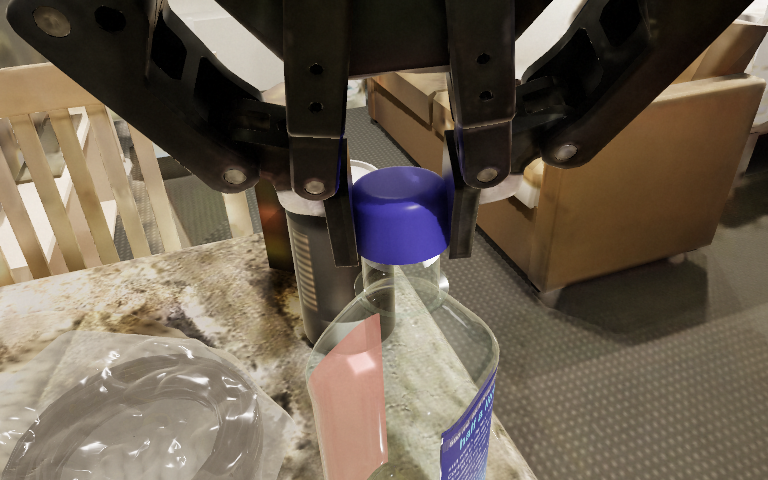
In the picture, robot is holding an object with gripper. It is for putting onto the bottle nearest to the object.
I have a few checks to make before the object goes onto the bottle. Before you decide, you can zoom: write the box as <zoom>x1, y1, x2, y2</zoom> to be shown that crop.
<zoom>340, 160, 480, 300</zoom>
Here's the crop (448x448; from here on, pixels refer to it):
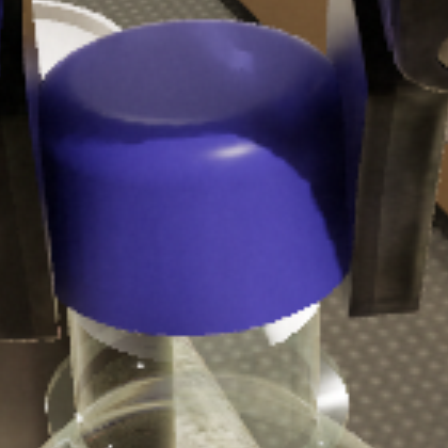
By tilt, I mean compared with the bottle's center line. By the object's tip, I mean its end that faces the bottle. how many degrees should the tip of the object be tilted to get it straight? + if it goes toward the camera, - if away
-2°
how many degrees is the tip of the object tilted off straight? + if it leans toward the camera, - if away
+2°
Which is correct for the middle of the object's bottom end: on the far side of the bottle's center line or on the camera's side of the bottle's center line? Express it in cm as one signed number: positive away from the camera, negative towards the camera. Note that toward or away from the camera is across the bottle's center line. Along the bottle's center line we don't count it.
0.1
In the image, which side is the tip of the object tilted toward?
Right
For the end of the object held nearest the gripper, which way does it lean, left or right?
left
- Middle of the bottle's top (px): (193, 287)
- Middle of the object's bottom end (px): (196, 253)
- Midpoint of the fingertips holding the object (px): (195, 252)
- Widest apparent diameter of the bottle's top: 254 px
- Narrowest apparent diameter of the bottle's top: 143 px
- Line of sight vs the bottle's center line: 56°
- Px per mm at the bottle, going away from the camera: 5.6
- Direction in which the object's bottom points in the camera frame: [0.07, 0.86, 0.51]
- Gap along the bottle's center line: 0.4 cm
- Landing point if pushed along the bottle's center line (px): (197, 284)
